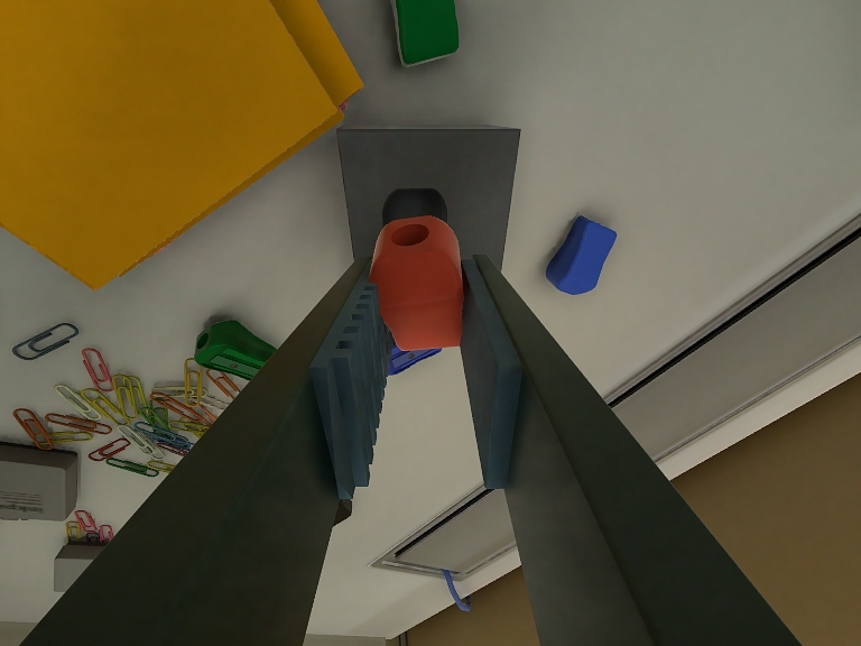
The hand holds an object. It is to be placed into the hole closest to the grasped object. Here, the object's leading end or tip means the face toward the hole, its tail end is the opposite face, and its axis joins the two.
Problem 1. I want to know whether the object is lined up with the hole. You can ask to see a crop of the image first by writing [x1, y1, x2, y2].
[300, 130, 560, 390]
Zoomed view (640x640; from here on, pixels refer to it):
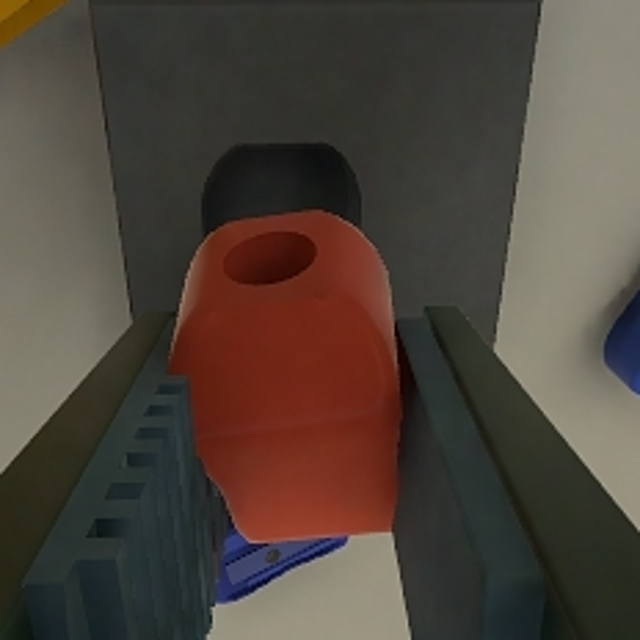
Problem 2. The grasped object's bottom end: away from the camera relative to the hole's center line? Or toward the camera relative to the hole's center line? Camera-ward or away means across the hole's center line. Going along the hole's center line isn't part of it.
Toward
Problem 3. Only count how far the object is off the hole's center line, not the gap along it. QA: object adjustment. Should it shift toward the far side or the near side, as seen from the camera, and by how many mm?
Far side, 3.5 mm
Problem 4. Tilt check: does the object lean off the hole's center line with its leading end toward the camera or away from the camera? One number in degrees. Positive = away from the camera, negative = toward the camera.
-11
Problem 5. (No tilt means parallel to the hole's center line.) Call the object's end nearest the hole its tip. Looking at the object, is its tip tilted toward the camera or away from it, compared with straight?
toward
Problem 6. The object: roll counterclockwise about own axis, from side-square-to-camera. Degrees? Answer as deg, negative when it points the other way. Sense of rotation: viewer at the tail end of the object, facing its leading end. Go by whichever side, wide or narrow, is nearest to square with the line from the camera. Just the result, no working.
11
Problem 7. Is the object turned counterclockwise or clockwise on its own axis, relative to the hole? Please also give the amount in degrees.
Counterclockwise, 10°
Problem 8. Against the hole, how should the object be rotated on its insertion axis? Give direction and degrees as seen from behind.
Clockwise 10°
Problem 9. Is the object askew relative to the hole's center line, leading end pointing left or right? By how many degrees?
Right, 13°
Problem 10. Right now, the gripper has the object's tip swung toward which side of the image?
Right
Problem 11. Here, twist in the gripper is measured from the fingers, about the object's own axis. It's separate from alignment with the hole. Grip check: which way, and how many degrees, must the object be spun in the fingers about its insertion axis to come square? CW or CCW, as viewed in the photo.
CW 8°
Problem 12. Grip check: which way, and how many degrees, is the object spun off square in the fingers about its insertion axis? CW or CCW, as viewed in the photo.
CCW 8°
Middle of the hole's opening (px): (284, 281)
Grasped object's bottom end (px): (304, 365)
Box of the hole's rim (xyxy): [202, 142, 361, 400]
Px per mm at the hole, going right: 7.0
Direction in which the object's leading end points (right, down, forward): [0.01, -0.74, 0.68]
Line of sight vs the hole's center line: 21°
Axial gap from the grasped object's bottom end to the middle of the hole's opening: 34.1 mm
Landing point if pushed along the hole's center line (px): (270, 260)
